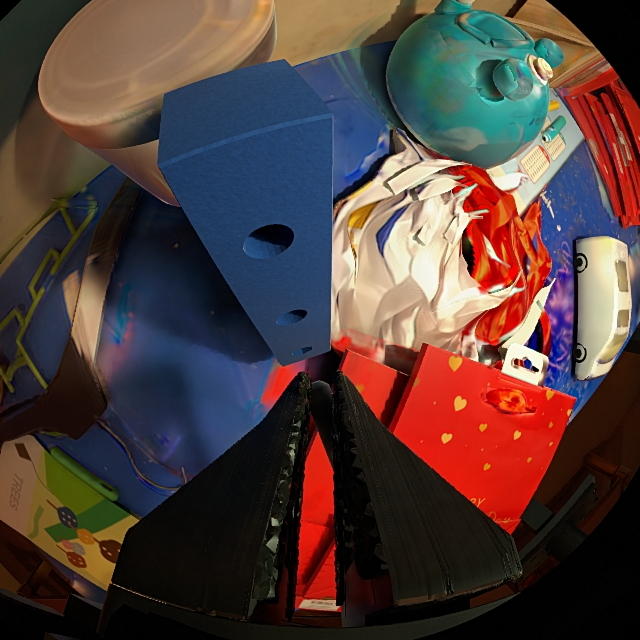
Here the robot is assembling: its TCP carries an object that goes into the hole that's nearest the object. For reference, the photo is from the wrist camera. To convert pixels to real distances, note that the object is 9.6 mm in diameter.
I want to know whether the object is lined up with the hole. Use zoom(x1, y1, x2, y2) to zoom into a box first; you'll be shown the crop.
zoom(200, 290, 390, 480)
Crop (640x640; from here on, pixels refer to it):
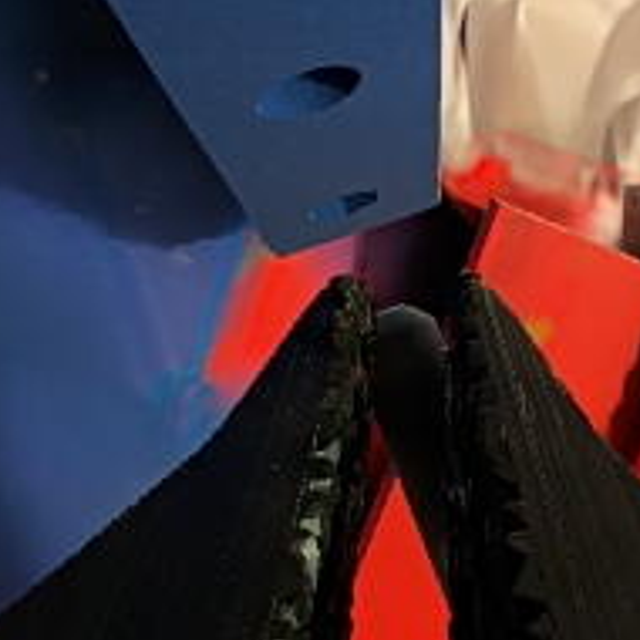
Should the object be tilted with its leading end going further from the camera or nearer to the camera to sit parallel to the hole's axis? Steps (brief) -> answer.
If it were straight, the object would be seen about 80° from end-on
It's seen about 95° from end-on
Its back end leans 95 - 80 = 15° further from the camera, so its leading end points nearer to the camera
Answer: Further
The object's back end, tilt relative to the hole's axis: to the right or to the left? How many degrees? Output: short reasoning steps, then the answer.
Leading end at [384, 312]
10 mm back along its center line: [415, 399]
If it were straight, that would be at [415, 400]
The difference has a component of 1.0 px to the right
At about 9.49 px/mm, that's 1.0 / 9.49 = 0.1 mm
Its back end leans asin(0.1 / 10) = 1° that way, so its leading end points to the left
Answer: Right, 1°
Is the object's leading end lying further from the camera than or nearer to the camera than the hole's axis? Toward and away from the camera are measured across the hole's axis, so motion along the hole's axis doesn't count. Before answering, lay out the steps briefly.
Leading end at [384, 312], hole at [308, 93]
Gap along the axis ≈ 28.3 mm
Pushed straight in, it lands at [303, 79]
Its miss has a component of 14.5 px nearer to the camera
Scale that way ≈ 3.35 px/mm
Offset = 14.5 / 3.35 = 4.3 mm
Answer: Nearer
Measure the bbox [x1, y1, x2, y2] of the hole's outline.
[255, 65, 361, 119]
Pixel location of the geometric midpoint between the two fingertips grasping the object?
[408, 326]
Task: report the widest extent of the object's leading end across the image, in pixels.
74 px
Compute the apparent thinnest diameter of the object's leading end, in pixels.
7 px
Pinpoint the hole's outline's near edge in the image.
[301, 72]
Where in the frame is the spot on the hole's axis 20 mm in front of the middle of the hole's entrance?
[362, 249]
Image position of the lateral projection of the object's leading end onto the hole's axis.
[386, 318]
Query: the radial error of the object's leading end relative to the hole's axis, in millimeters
4.3 mm
